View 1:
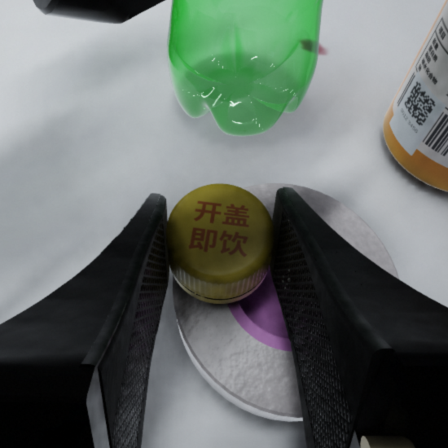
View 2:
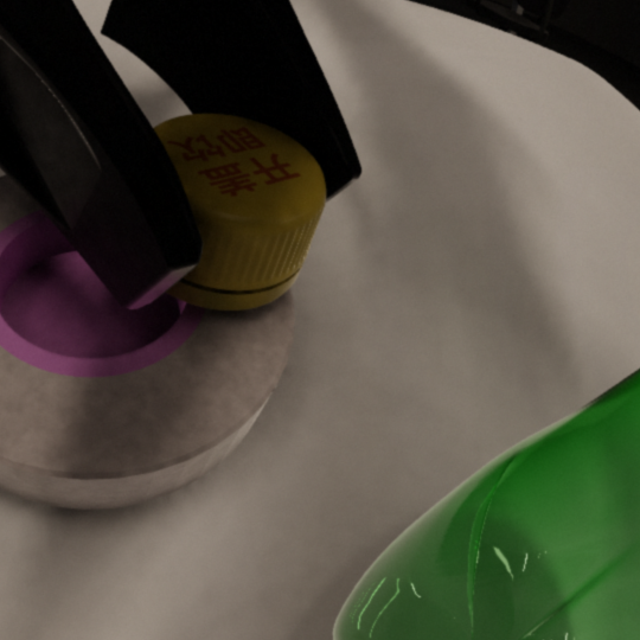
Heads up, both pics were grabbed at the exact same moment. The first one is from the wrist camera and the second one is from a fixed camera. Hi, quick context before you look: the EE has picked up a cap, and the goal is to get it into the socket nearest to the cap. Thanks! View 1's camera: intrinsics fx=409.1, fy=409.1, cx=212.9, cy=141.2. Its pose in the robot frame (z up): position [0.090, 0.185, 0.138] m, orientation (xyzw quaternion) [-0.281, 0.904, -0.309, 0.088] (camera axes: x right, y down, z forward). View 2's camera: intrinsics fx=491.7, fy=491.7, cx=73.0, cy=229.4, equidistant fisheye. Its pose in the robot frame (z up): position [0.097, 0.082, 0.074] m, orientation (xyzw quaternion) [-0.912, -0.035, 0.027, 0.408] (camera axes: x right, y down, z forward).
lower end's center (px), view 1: [219, 252]
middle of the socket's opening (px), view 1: [287, 279]
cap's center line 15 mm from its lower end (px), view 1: [220, 230]
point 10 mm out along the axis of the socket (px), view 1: [292, 267]
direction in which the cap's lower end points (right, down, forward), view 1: [-0.01, 0.62, 0.78]
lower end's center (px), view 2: [215, 240]
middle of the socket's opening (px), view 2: [90, 275]
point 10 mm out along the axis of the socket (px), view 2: [90, 230]
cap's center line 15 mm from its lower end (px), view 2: [232, 167]
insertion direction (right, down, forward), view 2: [0.02, 0.75, 0.67]
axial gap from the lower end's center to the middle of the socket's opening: 0.0037 m
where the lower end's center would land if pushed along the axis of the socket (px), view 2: [211, 255]
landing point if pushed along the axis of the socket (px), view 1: [218, 257]

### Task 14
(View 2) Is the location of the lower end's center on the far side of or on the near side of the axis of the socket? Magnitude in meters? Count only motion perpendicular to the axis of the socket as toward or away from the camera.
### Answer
far side, 0.0083 m

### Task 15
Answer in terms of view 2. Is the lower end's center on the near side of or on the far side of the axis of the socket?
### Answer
far side

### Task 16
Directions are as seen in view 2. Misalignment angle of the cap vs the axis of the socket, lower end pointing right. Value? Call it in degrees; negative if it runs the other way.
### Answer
-1

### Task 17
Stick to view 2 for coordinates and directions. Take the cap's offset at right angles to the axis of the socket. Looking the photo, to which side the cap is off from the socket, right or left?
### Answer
Right

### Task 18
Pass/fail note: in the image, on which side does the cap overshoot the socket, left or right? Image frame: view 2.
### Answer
Right
